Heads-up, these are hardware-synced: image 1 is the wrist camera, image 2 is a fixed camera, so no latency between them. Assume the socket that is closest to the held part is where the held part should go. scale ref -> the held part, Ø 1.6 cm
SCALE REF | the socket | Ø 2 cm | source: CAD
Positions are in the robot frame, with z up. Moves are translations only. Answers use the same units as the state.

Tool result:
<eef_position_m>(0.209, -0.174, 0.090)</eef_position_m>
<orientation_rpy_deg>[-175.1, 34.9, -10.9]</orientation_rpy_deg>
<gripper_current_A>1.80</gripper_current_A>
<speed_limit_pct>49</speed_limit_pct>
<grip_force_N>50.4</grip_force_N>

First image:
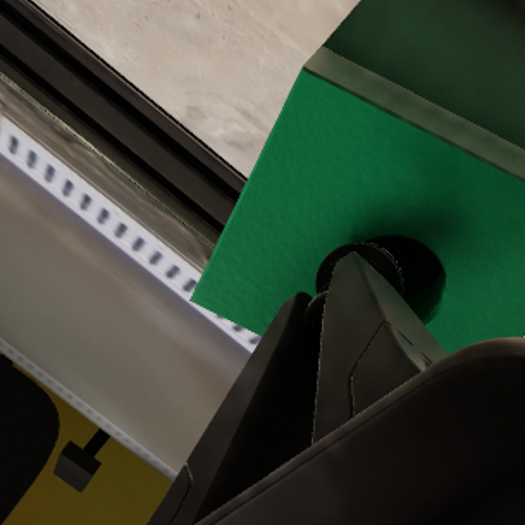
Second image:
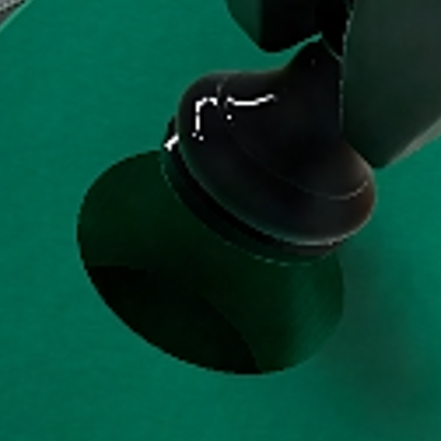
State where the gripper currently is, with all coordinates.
(0.209, -0.174, 0.090)
